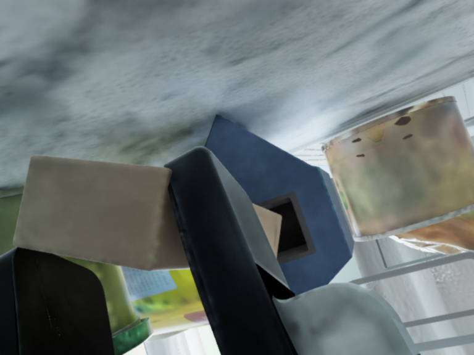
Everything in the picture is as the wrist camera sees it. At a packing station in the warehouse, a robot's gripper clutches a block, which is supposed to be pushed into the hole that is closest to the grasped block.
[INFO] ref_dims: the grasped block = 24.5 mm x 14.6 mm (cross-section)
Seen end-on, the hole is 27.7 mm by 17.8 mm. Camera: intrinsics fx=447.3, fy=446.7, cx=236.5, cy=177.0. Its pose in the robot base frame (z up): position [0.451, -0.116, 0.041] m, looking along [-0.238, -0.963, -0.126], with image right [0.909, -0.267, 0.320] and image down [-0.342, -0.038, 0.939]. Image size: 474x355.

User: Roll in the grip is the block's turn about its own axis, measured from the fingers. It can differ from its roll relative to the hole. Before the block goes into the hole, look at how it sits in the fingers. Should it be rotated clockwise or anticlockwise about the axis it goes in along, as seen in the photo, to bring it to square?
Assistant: It should be rotated anticlockwise.
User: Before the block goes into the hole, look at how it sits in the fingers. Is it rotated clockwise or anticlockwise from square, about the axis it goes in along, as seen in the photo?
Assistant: It's rotated clockwise from square.
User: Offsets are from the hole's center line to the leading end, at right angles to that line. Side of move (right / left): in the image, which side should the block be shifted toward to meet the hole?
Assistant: Right
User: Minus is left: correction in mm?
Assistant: 3.6 mm
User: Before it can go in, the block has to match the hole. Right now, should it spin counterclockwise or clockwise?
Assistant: counterclockwise
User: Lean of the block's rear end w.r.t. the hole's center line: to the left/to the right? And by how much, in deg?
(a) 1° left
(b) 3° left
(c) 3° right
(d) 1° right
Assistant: b
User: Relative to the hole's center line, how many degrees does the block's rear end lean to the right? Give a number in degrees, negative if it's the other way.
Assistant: -3
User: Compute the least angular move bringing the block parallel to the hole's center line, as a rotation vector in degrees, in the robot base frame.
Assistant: [8, 0, 0]
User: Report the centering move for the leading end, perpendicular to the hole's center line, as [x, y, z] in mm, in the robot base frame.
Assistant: [2.8, 0.0, 2.8]
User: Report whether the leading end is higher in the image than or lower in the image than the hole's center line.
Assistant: higher
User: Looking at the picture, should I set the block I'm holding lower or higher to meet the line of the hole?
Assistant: lower
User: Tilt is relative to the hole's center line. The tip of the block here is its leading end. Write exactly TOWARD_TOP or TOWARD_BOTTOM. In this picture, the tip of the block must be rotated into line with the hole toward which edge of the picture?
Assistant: TOWARD_TOP
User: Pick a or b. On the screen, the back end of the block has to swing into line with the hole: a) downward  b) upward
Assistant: a
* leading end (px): (240, 234)
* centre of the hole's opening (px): (258, 237)
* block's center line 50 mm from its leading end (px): (165, 221)
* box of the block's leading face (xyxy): [199, 205, 282, 264]
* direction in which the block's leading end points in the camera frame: [0.31, 0.17, 0.94]
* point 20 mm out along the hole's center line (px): (243, 243)
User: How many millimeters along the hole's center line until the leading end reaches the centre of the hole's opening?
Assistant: Unclear from nearly end-on: roughly 0 to 12 mm. A look from the side would help.
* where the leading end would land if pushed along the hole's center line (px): (248, 231)
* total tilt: 8°
